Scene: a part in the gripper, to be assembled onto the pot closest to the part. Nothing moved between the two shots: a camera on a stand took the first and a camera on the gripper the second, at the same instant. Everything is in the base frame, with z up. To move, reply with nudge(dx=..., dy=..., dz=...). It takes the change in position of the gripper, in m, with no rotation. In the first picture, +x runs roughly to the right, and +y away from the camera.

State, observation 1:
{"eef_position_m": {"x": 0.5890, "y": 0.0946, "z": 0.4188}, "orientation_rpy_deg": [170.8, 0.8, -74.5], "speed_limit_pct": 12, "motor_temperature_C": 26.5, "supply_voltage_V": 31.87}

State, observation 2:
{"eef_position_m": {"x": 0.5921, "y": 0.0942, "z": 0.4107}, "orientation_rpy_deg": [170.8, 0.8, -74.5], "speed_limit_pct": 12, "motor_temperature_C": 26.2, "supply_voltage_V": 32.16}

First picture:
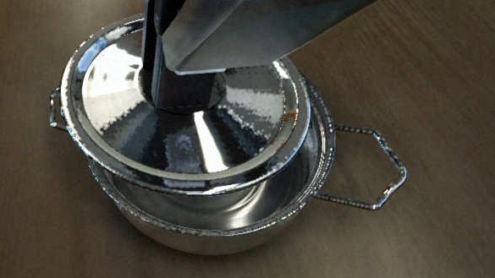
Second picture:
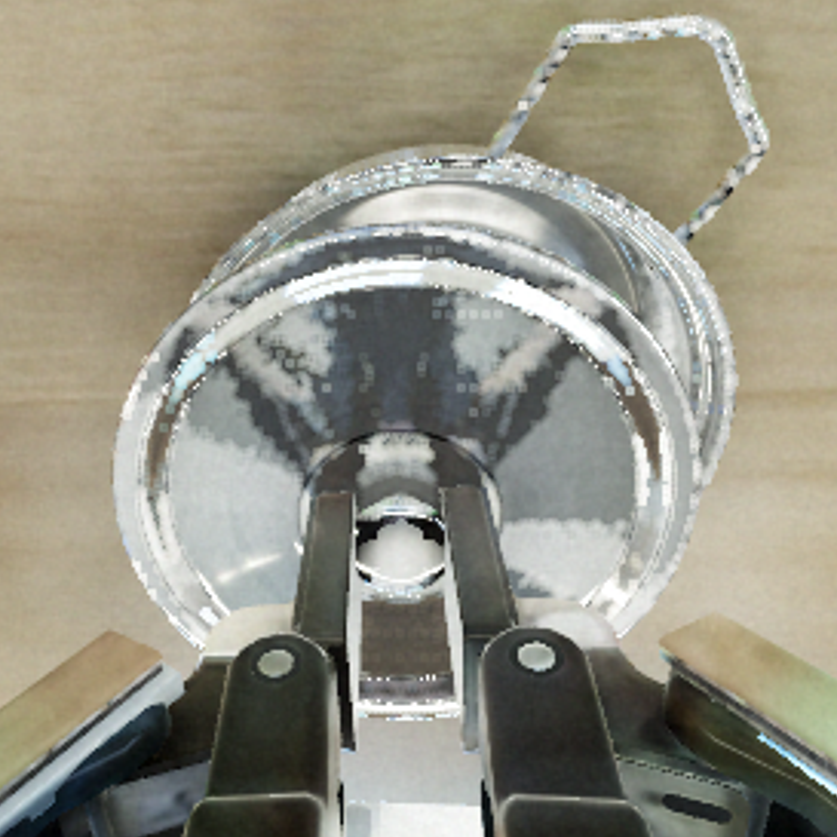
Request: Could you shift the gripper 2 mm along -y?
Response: nudge(dx=0.0000, dy=-0.0020, dz=0.0000)
